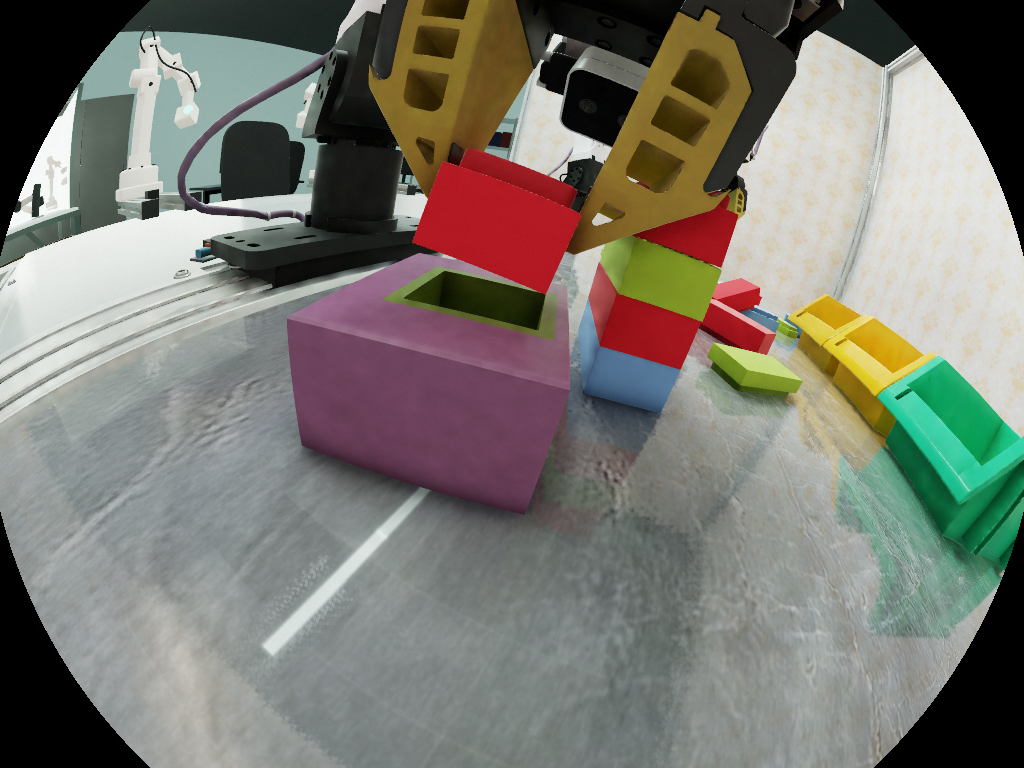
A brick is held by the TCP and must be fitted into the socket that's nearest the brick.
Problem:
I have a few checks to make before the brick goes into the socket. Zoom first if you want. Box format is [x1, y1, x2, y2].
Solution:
[380, 90, 660, 370]
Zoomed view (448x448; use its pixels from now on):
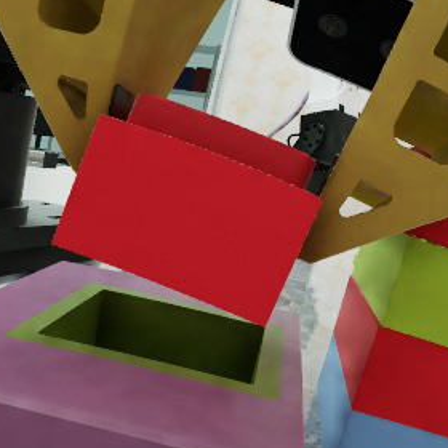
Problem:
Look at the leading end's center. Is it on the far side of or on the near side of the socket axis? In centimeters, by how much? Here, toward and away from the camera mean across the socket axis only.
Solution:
0.0 cm
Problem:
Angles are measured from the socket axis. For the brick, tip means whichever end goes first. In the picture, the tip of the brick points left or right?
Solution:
left
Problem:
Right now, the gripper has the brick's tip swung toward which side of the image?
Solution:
Left
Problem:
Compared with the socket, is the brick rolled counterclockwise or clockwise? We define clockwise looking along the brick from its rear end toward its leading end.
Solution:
counterclockwise
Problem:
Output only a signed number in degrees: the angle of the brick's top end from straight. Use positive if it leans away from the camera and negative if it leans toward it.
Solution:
4
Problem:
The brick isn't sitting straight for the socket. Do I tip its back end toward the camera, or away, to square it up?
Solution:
Toward
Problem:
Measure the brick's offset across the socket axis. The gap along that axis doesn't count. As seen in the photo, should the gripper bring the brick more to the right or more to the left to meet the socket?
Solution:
It should bring it more to the right.
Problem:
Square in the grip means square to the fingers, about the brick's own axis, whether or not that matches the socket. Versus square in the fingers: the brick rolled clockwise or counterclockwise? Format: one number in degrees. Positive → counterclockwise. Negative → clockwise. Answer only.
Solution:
+6
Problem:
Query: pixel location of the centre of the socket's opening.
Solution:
(165, 327)
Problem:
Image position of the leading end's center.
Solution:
(171, 273)
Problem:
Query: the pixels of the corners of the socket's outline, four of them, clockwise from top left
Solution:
(36, 333), (103, 289), (265, 326), (254, 385)
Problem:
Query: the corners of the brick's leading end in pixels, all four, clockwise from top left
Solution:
(50, 244), (105, 236), (261, 298), (265, 328)
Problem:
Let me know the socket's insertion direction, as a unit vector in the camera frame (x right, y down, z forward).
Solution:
[-0.21, 0.84, 0.50]
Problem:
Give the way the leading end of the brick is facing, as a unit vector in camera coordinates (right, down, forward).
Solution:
[-0.38, 0.83, 0.40]
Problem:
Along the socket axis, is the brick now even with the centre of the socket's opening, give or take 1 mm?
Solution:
no
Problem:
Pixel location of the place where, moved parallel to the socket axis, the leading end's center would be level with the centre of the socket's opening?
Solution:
(161, 327)
